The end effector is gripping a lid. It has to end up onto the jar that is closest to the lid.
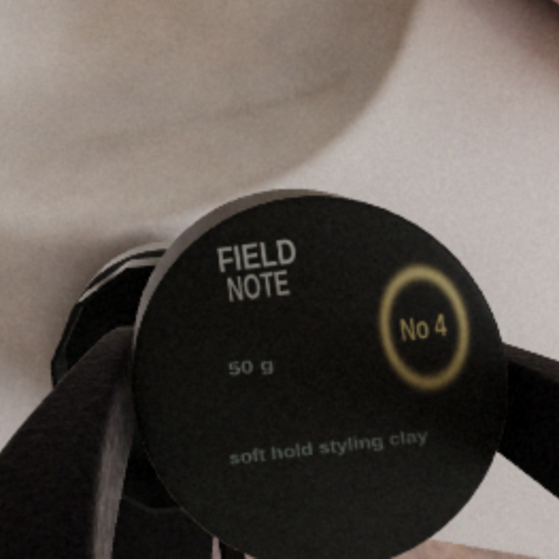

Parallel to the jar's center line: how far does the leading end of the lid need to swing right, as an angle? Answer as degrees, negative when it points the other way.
1
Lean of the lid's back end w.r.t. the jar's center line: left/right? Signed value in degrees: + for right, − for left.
1
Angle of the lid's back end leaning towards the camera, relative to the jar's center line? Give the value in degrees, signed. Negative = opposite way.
-4
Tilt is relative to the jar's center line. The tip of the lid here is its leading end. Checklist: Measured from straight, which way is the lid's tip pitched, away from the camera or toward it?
The tip is pitched 4° toward the camera.
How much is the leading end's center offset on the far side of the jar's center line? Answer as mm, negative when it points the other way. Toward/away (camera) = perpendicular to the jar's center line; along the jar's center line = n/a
-7.4
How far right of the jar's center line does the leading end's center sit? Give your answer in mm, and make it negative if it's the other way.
31.7
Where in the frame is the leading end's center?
(292, 347)
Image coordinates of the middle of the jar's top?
(170, 386)
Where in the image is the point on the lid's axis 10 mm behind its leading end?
(305, 365)
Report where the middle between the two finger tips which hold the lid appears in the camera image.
(279, 349)
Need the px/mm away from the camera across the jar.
3.9
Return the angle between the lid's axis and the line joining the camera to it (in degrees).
24
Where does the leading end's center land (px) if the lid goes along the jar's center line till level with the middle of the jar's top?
(274, 323)
